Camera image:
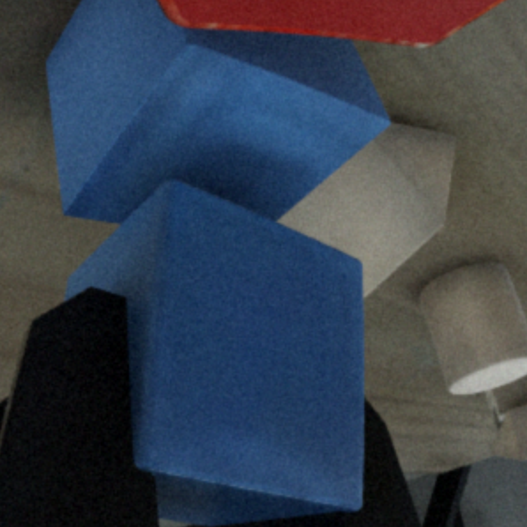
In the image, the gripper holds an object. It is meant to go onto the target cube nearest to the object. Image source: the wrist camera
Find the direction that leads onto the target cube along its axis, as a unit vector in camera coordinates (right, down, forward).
[-0.18, -0.94, 0.30]

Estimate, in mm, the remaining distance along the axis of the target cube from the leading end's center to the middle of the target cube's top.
8 mm

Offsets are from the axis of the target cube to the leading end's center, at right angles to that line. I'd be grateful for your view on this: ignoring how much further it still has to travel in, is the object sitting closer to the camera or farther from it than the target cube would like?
farther

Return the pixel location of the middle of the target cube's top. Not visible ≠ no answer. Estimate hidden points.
(225, 166)

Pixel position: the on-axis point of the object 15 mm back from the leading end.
(198, 379)

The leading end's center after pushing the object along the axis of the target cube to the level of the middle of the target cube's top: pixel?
(195, 216)

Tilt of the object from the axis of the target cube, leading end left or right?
right

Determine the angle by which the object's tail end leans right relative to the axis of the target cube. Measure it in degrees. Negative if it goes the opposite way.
-15

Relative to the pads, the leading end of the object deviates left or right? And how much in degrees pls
1° right

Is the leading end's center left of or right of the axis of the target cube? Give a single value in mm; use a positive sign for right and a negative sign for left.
-5

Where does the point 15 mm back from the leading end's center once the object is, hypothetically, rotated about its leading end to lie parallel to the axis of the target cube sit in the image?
(232, 377)

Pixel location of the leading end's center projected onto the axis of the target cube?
(239, 219)

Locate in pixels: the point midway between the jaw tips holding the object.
(176, 384)

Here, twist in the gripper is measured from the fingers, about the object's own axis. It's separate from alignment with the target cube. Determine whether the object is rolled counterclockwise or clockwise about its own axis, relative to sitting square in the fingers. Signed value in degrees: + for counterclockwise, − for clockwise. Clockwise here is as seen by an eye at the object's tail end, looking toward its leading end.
1

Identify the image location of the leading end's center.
(207, 266)

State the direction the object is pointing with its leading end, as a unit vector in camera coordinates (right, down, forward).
[0.09, -0.95, 0.28]
